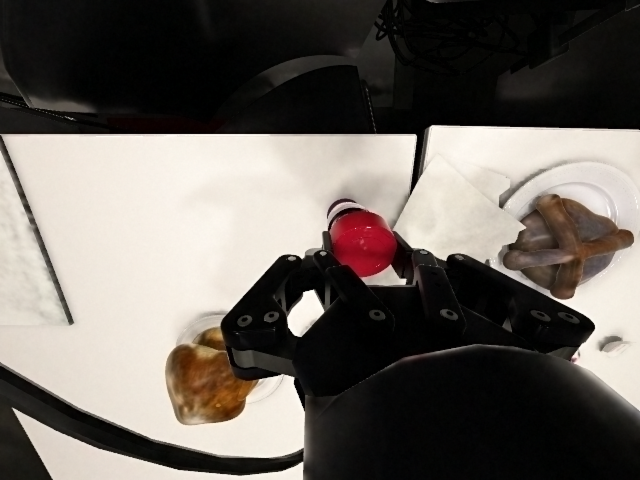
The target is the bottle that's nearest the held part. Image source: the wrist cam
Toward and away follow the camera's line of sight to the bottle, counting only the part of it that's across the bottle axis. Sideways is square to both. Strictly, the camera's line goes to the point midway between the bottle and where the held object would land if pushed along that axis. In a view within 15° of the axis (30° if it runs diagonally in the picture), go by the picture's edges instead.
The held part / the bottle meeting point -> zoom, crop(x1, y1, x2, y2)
crop(320, 180, 420, 280)
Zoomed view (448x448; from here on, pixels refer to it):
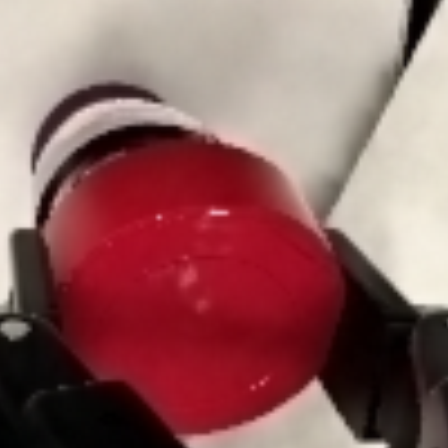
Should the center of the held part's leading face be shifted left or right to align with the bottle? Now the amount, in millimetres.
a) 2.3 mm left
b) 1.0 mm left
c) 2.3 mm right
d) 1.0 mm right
a
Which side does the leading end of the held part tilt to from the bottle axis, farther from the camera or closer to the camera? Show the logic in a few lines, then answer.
Leading end at (172, 260)
20 mm back along its center line: (194, 334)
If it were straight, that would be at (191, 294)
The difference has a component of 40.4 px farther from the camera
At about 5.86 px/mm, that's 40.4 / 5.86 = 6.9 mm
Its back end leans asin(6.9 / 20) = 20° that way, so its leading end points closer to the camera
Answer: closer
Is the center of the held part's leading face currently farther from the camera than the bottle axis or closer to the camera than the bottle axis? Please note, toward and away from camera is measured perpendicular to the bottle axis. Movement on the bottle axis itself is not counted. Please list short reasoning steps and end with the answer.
Leading end at (172, 260), bottle at (153, 250)
Gap along the axis ≈ 17.9 mm
Pushed straight on, it lands at (159, 236)
Its miss has a component of 9.3 px closer to the camera
Scale that way ≈ 4.85 px/mm
Offset = 9.3 / 4.85 = 1.9 mm
Answer: closer
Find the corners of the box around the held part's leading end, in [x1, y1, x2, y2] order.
[34, 139, 311, 362]
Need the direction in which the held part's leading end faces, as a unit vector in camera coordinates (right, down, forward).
[-0.03, -0.60, 0.80]
